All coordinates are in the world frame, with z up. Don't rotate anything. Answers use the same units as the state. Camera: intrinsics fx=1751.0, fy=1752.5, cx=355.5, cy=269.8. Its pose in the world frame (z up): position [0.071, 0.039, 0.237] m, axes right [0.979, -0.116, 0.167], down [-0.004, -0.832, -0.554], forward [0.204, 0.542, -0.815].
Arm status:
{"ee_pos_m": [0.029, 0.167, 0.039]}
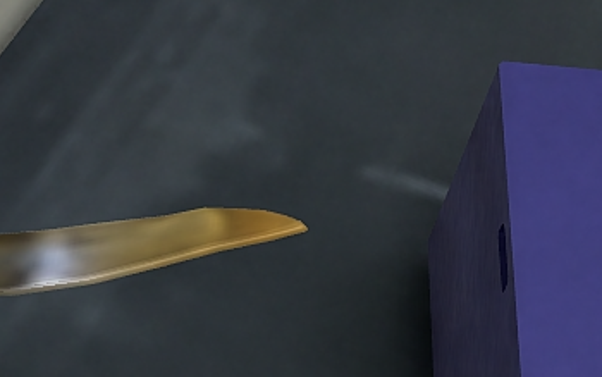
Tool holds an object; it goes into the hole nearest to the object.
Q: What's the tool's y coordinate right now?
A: 0.167

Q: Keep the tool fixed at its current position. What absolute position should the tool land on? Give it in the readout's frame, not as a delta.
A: [0.029, 0.167, 0.039]
